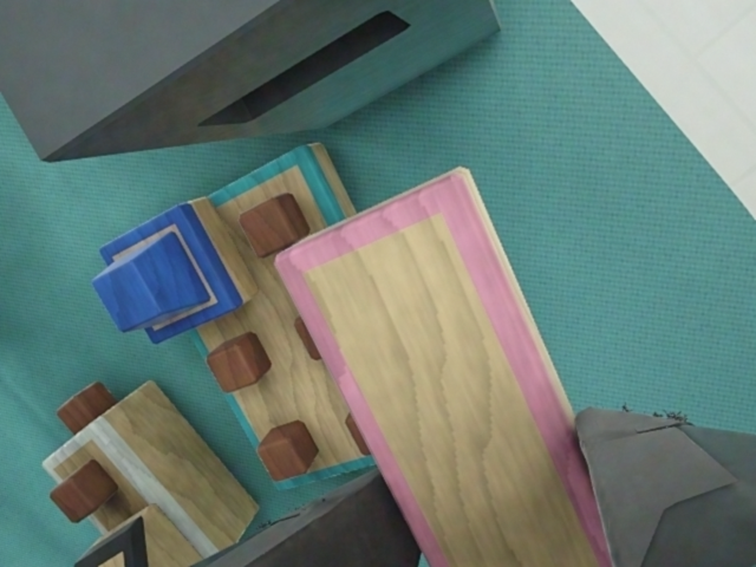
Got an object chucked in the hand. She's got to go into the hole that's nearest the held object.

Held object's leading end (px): [369, 209]

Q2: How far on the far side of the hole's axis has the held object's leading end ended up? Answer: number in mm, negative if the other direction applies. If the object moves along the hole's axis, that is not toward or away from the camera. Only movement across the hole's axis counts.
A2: -4

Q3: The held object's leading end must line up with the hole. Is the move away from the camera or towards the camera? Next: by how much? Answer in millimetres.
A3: 4 mm away

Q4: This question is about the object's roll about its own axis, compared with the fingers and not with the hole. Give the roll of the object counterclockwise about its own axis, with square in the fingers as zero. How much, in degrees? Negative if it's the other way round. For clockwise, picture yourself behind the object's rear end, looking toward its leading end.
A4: -1
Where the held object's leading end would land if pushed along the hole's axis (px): [302, 70]
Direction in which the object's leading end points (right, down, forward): [-0.43, -0.89, -0.17]
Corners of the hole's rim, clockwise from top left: [193, 127], [386, 8], [412, 25], [248, 122]

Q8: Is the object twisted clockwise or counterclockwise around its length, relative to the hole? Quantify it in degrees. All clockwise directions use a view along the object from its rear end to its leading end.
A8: 1° clockwise
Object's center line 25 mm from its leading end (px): [434, 347]
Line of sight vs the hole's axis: 78°

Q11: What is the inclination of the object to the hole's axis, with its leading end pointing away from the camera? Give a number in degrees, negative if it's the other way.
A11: 0
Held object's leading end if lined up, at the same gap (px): [370, 208]

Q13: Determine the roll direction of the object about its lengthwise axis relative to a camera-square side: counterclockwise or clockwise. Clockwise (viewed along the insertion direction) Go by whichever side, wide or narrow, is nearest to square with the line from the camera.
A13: Counterclockwise
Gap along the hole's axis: 23 mm
